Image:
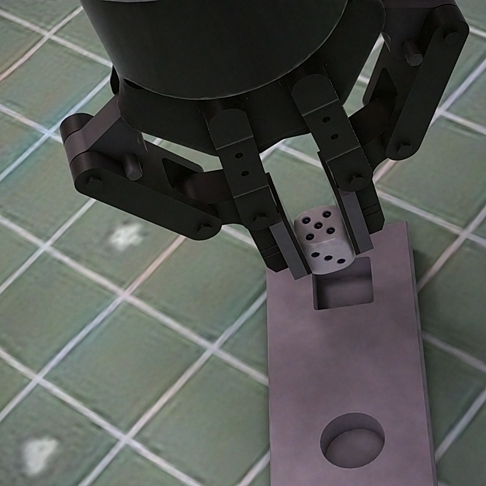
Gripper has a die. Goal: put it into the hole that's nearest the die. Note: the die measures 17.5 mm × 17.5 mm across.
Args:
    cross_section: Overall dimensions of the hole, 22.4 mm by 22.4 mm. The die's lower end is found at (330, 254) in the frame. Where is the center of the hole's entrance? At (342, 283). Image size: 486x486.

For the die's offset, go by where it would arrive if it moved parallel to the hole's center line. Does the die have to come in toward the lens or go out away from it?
out

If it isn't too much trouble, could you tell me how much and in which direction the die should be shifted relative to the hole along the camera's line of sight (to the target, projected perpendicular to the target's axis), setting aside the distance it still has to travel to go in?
4.1 mm away from the camera

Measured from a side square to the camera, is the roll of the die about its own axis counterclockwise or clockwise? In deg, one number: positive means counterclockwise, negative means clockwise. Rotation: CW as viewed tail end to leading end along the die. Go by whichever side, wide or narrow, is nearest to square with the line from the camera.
-8

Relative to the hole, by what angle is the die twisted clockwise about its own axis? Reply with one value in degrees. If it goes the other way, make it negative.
-7

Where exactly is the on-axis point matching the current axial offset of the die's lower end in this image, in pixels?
(332, 244)

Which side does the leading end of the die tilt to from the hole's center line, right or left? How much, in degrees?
right, 5°

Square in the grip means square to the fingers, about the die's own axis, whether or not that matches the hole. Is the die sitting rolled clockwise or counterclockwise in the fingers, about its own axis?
clockwise

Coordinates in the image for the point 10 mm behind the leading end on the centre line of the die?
(323, 237)

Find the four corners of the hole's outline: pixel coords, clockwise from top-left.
(311, 264), (370, 255), (374, 302), (313, 310)

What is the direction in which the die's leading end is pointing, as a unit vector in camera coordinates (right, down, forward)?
[0.29, 0.58, 0.76]
